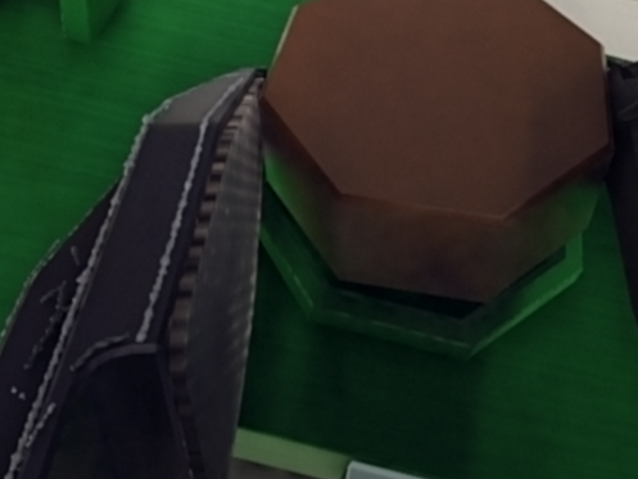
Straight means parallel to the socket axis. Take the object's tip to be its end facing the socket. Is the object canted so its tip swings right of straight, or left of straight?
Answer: Right

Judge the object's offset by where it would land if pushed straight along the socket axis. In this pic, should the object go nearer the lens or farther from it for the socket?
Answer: Farther
